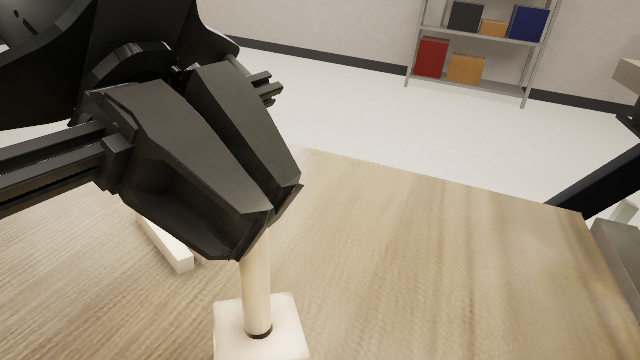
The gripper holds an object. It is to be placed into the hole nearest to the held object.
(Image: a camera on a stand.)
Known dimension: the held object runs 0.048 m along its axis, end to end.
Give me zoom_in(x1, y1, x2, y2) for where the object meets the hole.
zoom_in(180, 220, 320, 360)
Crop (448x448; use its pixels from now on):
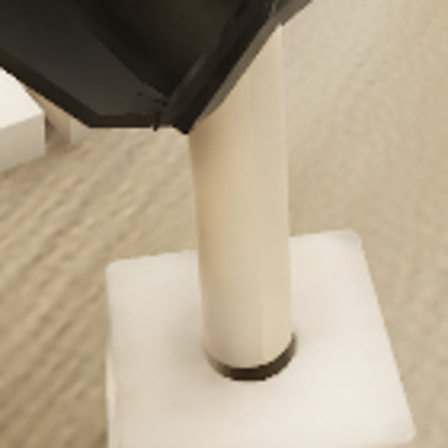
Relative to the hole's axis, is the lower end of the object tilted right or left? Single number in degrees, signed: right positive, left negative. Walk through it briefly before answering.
Lower end at (248, 335)
30 mm back along its center line: (234, 104)
If it were straight, that would be at (260, 110)
The difference has a component of 26.4 px left
At about 10.67 px/mm, that's 26.4 / 10.67 = 2.5 mm
Its rear end leans asin(2.5 / 30) = 5° that way, so its lower end points right
Answer: +5
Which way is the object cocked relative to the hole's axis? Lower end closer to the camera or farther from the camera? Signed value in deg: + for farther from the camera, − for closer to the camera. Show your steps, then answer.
If it were straight, the object would be seen about 42° from end-on
It's seen about 44° from end-on
Its rear end leans 44 - 42 = 2° farther from the camera, so its lower end points closer to the camera
Answer: -2
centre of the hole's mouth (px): (250, 343)
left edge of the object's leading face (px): (204, 337)
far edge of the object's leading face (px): (250, 302)
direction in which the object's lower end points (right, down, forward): [-0.03, 0.89, 0.45]
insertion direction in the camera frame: [-0.11, 0.88, 0.47]
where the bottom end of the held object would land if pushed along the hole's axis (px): (248, 346)
